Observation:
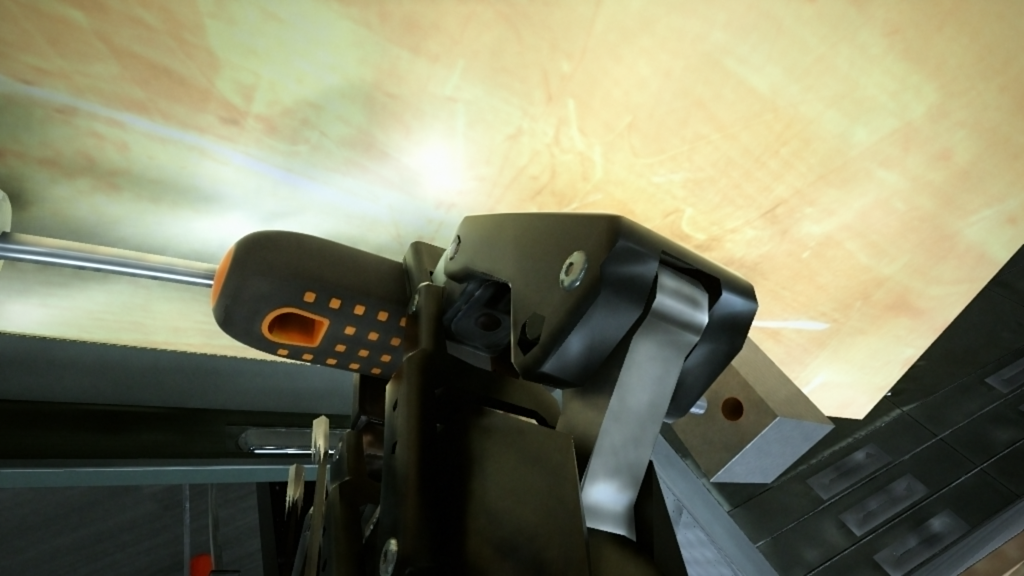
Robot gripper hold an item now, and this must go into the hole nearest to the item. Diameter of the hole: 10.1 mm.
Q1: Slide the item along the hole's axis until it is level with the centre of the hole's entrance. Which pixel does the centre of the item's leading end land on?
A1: (727, 409)

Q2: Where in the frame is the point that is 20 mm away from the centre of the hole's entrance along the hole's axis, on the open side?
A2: (705, 404)

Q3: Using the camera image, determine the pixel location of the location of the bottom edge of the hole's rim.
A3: (731, 421)

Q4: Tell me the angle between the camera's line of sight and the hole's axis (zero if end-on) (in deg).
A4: 30 degrees

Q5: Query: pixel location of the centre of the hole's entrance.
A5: (732, 409)

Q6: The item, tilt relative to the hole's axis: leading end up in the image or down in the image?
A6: Down

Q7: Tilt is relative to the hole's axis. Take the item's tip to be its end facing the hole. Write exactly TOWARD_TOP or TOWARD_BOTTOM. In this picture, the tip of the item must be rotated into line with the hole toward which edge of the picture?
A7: TOWARD_TOP

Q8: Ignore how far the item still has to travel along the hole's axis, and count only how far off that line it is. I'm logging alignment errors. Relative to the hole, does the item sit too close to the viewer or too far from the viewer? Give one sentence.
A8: It sits too far from the viewer.

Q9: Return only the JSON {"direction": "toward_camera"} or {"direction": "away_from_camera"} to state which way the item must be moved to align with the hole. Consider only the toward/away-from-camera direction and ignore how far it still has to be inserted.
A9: {"direction": "toward_camera"}

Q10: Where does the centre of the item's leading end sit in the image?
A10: (699, 404)

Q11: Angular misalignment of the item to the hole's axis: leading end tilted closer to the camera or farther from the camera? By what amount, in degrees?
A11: Closer, 6 degrees

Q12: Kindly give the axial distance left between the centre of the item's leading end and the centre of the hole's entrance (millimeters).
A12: 20.7 mm

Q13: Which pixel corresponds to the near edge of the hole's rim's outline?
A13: (743, 410)

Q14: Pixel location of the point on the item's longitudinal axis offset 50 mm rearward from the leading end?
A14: (609, 380)

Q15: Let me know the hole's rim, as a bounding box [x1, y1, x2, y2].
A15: [721, 397, 743, 421]

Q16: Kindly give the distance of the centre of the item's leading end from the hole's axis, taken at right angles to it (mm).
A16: 2.1 mm

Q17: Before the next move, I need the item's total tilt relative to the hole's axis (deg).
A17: 7 degrees
